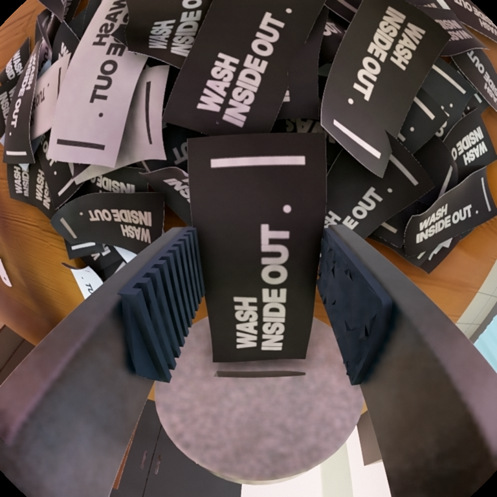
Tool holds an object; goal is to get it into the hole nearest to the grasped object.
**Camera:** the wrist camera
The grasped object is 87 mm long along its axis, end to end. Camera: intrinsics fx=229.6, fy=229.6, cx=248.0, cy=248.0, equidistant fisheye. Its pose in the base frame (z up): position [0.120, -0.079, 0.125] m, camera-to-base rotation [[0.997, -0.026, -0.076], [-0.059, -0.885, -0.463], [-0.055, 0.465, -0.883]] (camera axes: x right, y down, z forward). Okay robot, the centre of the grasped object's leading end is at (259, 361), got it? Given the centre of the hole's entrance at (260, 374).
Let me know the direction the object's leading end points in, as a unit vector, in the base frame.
[-0.02, -0.99, 0.11]
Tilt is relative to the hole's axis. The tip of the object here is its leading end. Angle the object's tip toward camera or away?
away
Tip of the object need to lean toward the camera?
No
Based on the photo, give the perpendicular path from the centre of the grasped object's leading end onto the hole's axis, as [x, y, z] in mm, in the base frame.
[0.4, 0.0, 2.3]
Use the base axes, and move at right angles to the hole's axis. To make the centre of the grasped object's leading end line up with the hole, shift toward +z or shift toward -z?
+z
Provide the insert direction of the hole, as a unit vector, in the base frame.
[-0.04, -1.00, 0.00]
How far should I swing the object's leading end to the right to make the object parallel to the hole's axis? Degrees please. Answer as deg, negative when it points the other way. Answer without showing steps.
-1.1
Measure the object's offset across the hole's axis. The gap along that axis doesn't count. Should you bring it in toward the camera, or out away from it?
In toward the camera
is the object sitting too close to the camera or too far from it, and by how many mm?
too far from the camera, 2 mm
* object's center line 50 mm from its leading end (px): (257, 254)
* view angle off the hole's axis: 30.9°
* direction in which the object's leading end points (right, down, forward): [0.03, 0.93, 0.36]
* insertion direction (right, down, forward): [0.02, 0.89, 0.46]
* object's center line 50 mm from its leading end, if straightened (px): (260, 263)
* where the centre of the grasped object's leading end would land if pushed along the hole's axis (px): (259, 370)
